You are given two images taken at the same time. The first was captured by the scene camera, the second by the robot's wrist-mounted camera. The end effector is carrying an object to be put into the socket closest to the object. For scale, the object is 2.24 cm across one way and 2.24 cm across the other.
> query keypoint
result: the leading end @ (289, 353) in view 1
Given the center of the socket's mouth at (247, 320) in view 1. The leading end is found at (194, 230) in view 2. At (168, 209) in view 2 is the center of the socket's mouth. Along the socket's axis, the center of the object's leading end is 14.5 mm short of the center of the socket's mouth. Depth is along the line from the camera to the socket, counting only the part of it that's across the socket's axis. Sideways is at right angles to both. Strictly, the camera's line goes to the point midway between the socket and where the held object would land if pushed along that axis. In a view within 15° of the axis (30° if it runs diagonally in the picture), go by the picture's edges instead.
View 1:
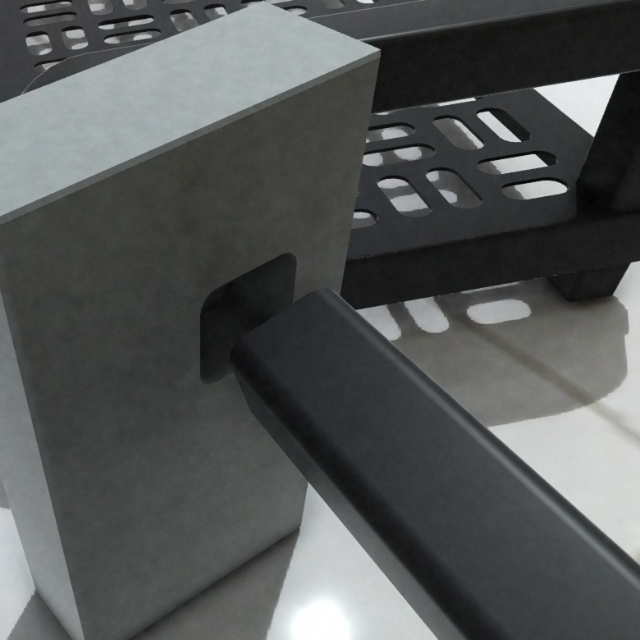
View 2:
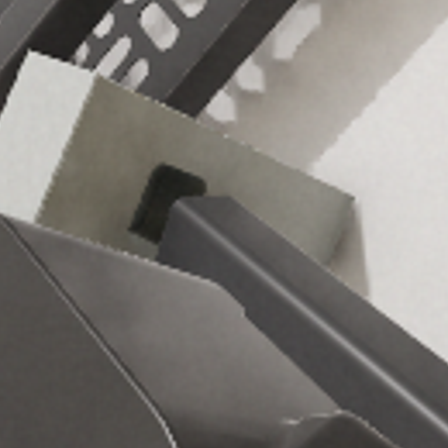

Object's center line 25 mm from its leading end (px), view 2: (248, 276)
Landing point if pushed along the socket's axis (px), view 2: (160, 214)
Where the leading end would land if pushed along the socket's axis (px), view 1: (239, 315)

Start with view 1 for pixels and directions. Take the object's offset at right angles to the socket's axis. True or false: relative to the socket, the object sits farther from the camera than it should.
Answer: False
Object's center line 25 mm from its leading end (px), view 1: (368, 436)
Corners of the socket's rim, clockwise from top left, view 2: (157, 159), (209, 180), (179, 255), (123, 240)

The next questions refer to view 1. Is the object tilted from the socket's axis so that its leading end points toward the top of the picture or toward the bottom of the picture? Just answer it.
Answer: Up

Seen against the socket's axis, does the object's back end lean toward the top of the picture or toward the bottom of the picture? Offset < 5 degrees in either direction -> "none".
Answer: Down

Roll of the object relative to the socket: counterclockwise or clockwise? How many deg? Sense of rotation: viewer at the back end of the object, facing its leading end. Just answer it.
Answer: Counterclockwise, 17.8 degrees

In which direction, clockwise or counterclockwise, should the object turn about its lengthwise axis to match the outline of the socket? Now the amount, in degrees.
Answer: Clockwise, 17.8 degrees

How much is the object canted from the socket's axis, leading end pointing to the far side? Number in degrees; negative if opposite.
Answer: 9.6

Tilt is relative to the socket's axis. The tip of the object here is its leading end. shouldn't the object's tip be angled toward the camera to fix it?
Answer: yes
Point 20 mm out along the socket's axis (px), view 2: (216, 231)
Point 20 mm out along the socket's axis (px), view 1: (317, 374)

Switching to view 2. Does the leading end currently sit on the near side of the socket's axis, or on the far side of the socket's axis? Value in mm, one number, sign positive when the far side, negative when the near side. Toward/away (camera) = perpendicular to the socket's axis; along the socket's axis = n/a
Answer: -2
